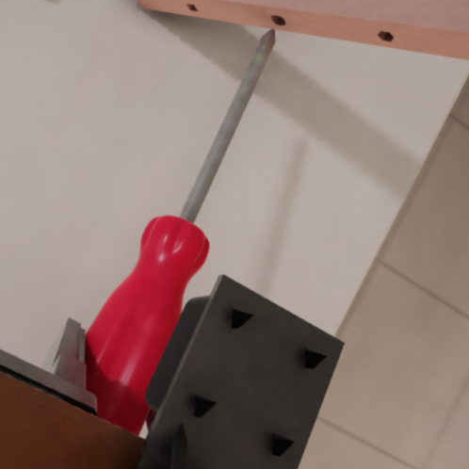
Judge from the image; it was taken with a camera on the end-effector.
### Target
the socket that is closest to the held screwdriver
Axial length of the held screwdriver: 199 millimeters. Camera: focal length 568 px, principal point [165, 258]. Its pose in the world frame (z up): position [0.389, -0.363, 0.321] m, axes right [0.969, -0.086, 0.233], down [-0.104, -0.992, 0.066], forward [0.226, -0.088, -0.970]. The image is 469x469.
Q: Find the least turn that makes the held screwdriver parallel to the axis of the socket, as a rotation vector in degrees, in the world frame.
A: [12, -8, 1]
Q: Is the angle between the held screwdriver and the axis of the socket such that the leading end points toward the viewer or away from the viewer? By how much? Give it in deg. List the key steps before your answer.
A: If it were straight, the held screwdriver would be seen about 63° from end-on
It's seen about 48° from end-on
Its back end leans 63 - 48 = 15° toward the viewer, so its leading end points away from the viewer
Final answer: Away, 15 degrees
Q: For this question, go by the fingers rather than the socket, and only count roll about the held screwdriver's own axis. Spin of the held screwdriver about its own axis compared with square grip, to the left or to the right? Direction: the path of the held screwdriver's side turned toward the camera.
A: Right
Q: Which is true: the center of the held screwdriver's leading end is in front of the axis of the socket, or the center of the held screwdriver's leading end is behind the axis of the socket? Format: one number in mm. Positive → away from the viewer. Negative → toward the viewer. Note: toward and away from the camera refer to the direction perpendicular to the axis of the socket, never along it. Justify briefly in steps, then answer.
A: Leading end at [273, 29], socket at [278, 20]
Gap along the axis ≈ 3.3 mm
Pushed straight in, it lands at [276, 22]
Its miss has a component of 2.6 px away from the viewer
Scale that way ≈ 1.29 px/mm
Offset = 2.6 / 1.29 = 2.0 mm
Final answer: +2.0
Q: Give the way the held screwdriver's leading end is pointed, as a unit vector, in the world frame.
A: [0.54, 0.80, -0.26]
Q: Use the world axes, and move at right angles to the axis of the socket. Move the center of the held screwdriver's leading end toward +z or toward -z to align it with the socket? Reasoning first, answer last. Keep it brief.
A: Move to the right ≈ 0.1 mm, along [0.81, -0.54, 0.22]
Move away from the viewer ≈ -2.0 mm, along [0.18, -0.12, -0.98]
z: 0.1 × 0.22 + -2.0 × -0.98 = 2.0 mm
Final answer: +z
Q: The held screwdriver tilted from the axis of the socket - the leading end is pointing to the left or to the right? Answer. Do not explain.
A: Left
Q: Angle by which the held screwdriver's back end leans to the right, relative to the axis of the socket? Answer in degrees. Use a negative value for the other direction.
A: +3
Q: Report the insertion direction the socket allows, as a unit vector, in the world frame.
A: [0.55, 0.83, 0.00]
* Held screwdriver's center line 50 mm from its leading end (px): [227, 130]
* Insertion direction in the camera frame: [0.47, -0.88, 0.05]
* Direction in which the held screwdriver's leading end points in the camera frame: [0.40, -0.87, 0.30]
